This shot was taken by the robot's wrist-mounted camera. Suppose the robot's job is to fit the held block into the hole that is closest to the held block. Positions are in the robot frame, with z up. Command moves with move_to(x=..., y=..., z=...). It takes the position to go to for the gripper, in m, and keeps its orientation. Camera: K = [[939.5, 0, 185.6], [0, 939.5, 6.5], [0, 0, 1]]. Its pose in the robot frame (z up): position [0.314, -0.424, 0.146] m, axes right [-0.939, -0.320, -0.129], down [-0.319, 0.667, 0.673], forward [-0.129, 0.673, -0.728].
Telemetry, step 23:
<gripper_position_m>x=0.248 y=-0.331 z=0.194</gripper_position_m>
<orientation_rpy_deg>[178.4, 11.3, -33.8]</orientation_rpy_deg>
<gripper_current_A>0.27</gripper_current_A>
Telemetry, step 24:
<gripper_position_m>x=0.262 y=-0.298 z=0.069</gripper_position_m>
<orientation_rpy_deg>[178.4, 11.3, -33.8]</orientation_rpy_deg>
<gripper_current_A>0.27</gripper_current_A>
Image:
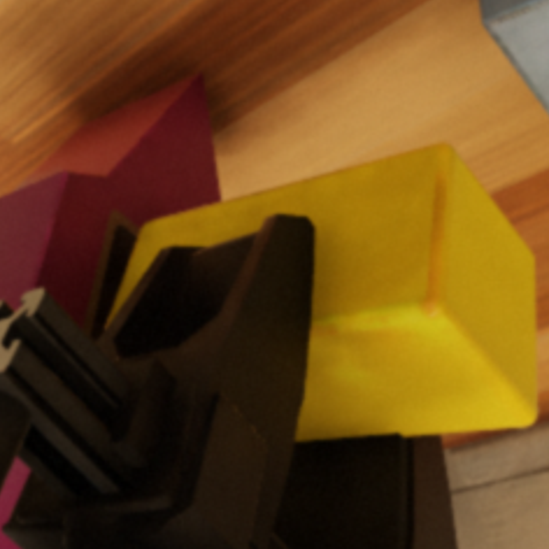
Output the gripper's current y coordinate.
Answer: -0.298 m
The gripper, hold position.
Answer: move_to(x=0.262, y=-0.298, z=0.069)
